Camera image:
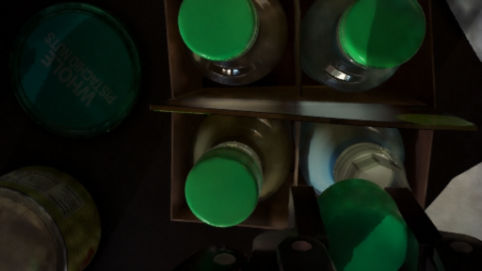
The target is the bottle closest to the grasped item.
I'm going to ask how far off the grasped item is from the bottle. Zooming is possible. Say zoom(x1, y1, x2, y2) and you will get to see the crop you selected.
zoom(260, 71, 460, 271)
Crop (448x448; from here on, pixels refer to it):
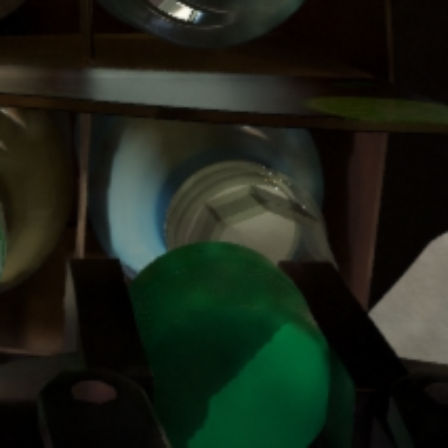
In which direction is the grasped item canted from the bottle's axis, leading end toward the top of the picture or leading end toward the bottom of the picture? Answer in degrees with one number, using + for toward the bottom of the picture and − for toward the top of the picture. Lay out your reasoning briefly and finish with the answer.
Leading end at [207, 325]
10 mm back along its center line: [221, 360]
If it were straight, that would be at [218, 348]
The difference has a component of 13.0 px toward the bottom of the picture
At about 7.53 px/mm, that's 13.0 / 7.53 = 1.7 mm
Its back end leans asin(1.7 / 10) = 10° that way, so its leading end points toward the top of the picture
Answer: -10
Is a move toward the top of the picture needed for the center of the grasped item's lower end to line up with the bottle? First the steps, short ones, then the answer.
Leading end at [207, 325], bottle at [267, 270]
Gap along the axis ≈ 16.0 mm
Pushed straight on, it lands at [192, 294]
Its miss has a component of 25.2 px toward the bottom of the picture
Scale that way ≈ 6.52 px/mm
Offset = 25.2 / 6.52 = 3.9 mm
Answer: Yes
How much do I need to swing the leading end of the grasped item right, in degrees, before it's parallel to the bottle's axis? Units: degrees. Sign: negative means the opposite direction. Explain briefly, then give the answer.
Leading end at [207, 325]
10 mm back along its center line: [221, 360]
If it were straight, that would be at [218, 348]
The difference has a component of 3.9 px right
At about 7.9 px/mm, that's 3.9 / 7.9 = 0.5 mm
Its back end leans asin(0.5 / 10) = 3° that way, so its leading end points left
Answer: 3
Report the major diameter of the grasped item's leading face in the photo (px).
185 px
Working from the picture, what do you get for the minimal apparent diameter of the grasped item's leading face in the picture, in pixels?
163 px
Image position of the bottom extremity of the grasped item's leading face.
[201, 406]
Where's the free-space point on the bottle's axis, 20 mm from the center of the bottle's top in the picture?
[296, 307]
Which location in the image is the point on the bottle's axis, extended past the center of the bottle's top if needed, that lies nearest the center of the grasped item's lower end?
[289, 299]
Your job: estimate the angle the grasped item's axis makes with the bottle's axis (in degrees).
10 degrees
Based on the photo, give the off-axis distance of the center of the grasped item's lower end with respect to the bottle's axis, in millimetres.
11.6 mm
